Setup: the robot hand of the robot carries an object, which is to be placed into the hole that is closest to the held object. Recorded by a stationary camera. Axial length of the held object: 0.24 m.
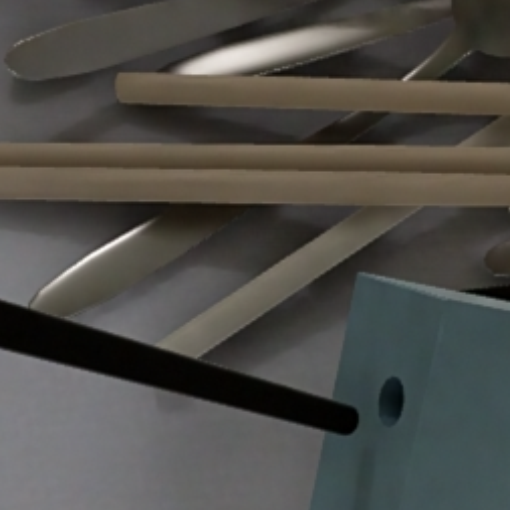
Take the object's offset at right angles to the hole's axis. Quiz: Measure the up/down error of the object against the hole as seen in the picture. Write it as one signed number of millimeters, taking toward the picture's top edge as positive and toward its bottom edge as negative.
-3.5 mm

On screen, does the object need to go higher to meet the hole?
Yes

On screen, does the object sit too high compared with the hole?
No

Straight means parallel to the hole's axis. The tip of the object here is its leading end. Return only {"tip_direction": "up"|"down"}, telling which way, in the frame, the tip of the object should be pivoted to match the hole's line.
{"tip_direction": "up"}

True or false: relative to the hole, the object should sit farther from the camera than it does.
False

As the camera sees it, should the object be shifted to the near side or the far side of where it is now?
the near side

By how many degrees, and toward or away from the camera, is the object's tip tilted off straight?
9.3 degrees, away from the camera.
